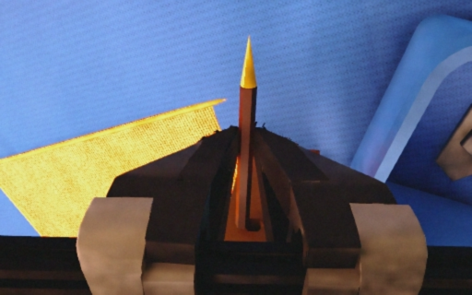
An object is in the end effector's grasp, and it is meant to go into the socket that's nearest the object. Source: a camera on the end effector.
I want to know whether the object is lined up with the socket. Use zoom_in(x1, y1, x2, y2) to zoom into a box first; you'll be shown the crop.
zoom_in(190, 160, 290, 260)
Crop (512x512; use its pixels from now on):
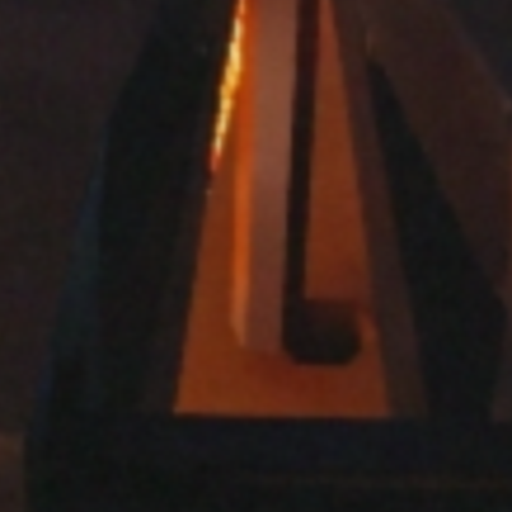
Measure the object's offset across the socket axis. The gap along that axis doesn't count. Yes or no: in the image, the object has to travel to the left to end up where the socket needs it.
No
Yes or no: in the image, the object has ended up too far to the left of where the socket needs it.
Yes
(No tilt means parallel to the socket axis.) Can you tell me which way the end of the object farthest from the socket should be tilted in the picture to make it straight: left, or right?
Left
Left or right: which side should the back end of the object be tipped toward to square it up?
Left
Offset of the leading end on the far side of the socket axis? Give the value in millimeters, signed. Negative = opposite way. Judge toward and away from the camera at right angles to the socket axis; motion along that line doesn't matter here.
-1
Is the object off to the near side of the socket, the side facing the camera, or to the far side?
near
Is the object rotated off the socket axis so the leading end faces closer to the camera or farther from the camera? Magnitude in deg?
Farther, 1°
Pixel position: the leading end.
(266, 333)
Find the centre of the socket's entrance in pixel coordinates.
(325, 331)
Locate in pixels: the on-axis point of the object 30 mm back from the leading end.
(279, 90)
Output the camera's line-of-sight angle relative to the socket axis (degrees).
46°
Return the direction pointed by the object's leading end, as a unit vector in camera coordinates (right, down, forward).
[-0.03, 0.84, 0.54]
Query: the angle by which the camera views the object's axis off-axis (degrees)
46°
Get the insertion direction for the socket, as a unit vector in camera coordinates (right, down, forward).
[0.12, 0.84, 0.53]
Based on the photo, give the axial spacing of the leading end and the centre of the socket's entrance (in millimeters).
2 mm
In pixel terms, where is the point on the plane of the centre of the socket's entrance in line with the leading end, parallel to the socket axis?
(268, 348)
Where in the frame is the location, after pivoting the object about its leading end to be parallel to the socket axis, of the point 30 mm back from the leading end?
(229, 91)
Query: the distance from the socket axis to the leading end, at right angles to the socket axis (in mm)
6 mm
